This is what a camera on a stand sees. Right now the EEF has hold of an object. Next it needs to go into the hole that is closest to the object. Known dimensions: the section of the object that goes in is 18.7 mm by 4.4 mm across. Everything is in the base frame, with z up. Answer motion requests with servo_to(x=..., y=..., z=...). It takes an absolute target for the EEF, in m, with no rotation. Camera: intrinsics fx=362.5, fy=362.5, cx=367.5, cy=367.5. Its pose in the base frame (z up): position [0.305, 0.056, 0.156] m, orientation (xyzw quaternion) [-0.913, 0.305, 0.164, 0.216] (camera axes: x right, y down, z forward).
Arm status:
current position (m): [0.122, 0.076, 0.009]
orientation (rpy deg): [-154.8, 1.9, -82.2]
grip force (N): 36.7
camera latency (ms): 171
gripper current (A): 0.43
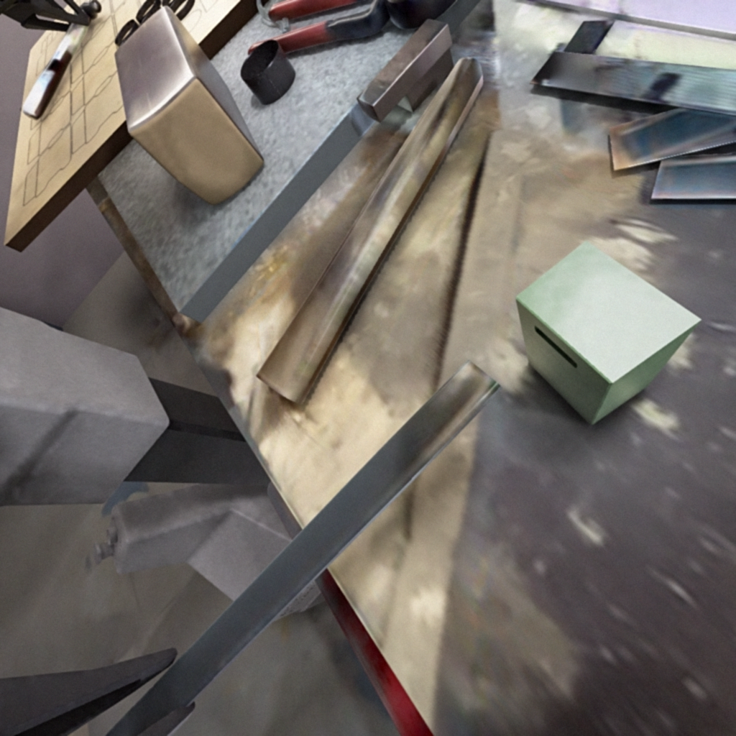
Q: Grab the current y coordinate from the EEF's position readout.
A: 0.076
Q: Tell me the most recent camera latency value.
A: 171 ms
